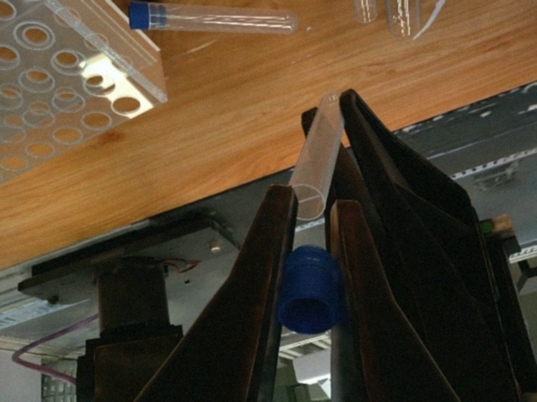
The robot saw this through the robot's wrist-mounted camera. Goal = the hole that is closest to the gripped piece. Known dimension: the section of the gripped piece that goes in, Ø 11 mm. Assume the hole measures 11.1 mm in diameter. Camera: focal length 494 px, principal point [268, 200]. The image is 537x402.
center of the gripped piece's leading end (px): [310, 258]
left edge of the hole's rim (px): [284, 197]
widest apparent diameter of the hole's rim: 41 px
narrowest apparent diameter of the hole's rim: 33 px
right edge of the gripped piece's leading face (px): [333, 263]
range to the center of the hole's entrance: 13.9 cm
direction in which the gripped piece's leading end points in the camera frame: [0.10, -0.62, 0.78]
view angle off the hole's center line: 35 degrees
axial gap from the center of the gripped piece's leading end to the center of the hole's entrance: 25.8 mm
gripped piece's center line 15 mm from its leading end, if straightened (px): [298, 304]
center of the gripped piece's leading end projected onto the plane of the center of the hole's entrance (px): [325, 199]
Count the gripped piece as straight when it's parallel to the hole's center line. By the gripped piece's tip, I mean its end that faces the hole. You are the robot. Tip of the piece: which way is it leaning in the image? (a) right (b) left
b
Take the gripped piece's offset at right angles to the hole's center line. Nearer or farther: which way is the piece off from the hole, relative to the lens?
Nearer
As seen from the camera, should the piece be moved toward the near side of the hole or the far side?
far
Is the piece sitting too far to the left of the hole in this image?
No
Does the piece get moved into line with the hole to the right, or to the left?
left
